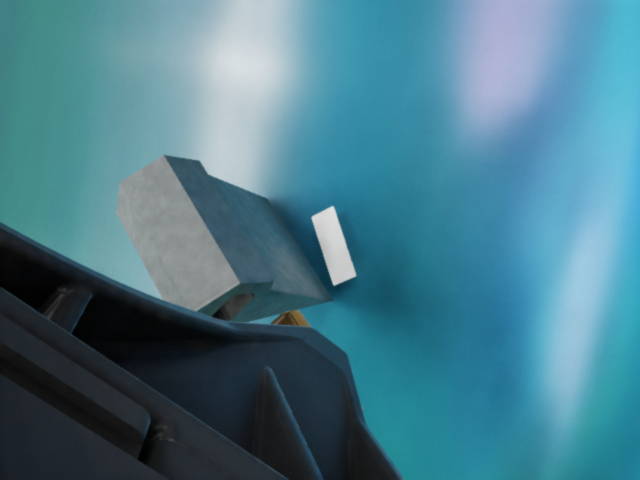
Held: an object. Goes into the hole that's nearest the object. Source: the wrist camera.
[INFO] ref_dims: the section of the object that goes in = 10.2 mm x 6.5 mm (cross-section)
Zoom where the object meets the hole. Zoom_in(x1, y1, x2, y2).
zoom_in(160, 190, 360, 390)
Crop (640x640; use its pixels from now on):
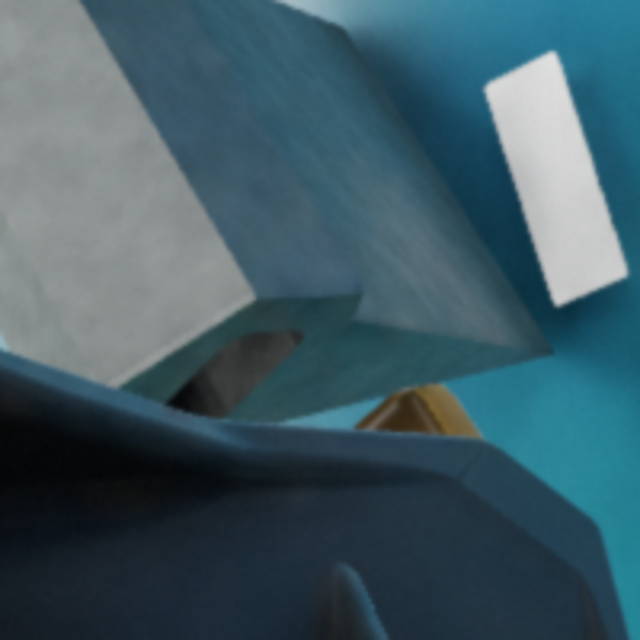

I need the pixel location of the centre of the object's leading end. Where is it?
(378, 416)

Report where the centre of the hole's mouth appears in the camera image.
(222, 384)

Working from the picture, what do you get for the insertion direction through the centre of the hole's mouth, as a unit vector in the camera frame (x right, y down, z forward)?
[-0.52, -0.77, 0.37]

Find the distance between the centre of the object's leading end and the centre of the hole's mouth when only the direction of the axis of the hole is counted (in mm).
7.5

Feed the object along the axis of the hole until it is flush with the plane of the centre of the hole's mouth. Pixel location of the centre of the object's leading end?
(328, 333)

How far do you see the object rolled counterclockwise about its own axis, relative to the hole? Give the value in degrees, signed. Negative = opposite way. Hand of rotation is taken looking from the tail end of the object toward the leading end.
-6.3

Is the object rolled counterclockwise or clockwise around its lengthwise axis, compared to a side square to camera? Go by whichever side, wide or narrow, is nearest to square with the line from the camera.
Counterclockwise

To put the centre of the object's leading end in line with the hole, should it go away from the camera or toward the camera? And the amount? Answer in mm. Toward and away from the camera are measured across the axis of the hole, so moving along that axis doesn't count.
2.2 mm toward

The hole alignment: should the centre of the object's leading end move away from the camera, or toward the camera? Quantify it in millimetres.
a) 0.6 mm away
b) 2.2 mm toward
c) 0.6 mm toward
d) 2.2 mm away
b
